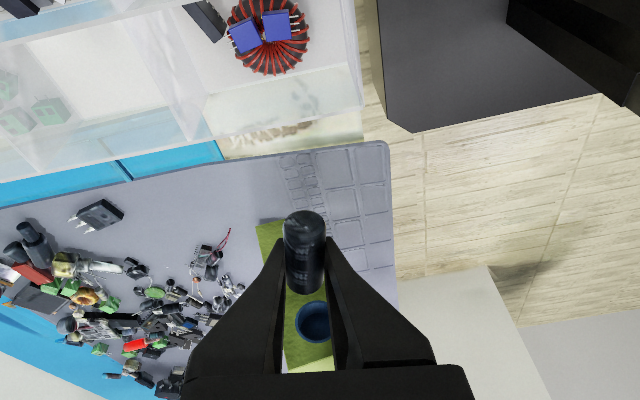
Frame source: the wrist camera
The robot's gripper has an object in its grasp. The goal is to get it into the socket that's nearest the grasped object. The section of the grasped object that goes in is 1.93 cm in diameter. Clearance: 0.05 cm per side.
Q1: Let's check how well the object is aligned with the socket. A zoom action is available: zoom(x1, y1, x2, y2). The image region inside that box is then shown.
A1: zoom(200, 190, 410, 400)
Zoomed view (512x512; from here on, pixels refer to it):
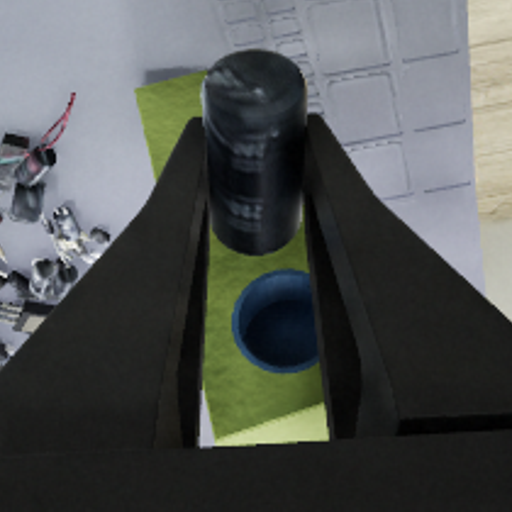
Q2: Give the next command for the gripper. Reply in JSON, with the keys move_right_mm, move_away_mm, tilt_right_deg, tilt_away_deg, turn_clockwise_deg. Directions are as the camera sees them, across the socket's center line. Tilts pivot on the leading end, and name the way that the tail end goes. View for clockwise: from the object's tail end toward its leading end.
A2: {"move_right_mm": 3.3, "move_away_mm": -14.4, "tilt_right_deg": -5, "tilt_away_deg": -5, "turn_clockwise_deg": 0}
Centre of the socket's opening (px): (285, 319)
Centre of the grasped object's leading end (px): (255, 221)
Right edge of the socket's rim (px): (333, 310)
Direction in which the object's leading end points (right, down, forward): [-0.02, 0.77, 0.63]
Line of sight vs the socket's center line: 26°
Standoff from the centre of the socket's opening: 15.7 mm
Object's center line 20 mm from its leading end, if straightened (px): (246, 165)
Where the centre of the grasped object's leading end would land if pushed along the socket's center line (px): (261, 260)
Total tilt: 7°
